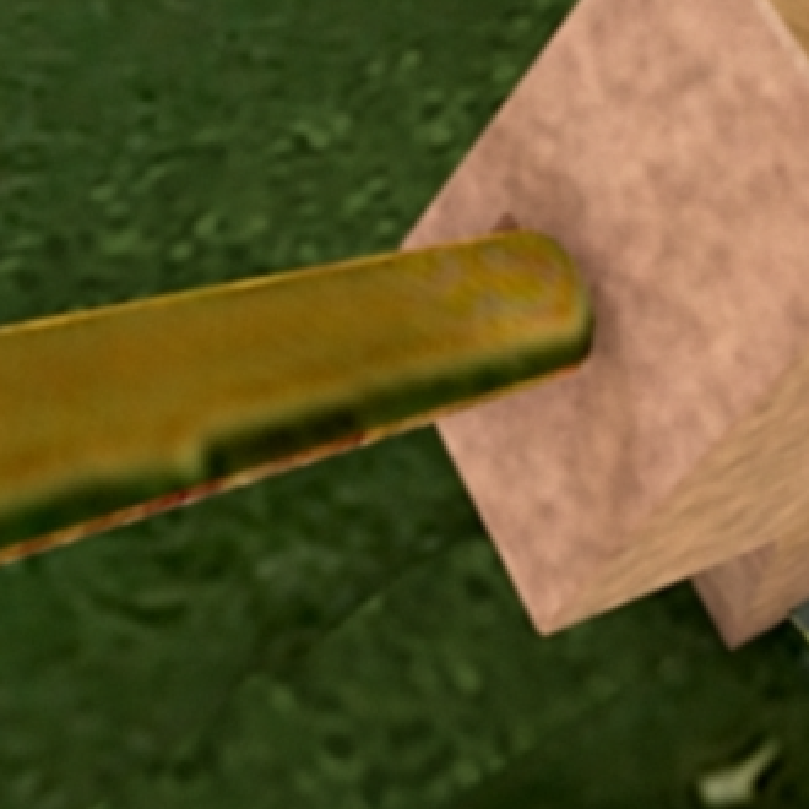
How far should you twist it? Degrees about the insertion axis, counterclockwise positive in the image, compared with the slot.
+17

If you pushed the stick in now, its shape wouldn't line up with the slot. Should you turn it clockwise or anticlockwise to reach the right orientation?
Turn it anticlockwise.

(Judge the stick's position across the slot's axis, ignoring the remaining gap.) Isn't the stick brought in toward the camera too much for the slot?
Yes

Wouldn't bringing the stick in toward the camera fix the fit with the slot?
No

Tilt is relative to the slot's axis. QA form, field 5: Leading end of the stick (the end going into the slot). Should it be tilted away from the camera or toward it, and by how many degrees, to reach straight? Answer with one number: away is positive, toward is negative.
-13°

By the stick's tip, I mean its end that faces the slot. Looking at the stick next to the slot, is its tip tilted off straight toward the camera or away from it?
Its tip is tilted off away from the camera.

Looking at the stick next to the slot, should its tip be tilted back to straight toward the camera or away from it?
Its tip should be tilted back toward the camera.
